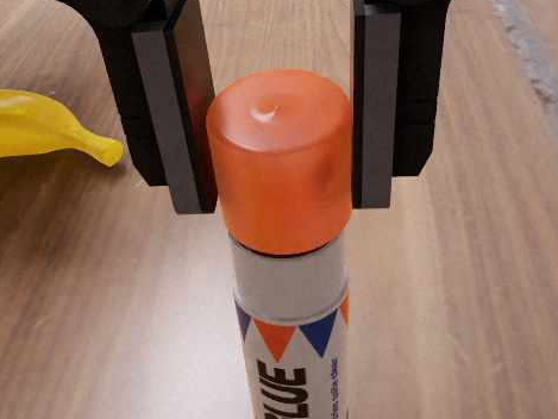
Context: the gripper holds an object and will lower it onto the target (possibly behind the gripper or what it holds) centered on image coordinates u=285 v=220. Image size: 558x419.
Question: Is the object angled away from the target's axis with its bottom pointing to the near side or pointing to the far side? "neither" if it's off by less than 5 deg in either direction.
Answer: far side
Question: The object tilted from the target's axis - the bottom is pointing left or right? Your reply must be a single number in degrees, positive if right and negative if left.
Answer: 1
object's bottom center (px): [286, 205]
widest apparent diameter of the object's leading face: 131 px
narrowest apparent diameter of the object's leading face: 92 px
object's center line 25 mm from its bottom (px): [276, 106]
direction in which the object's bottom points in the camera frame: [0.12, 0.66, 0.75]
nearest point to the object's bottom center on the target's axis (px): [284, 206]
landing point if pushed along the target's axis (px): [287, 219]
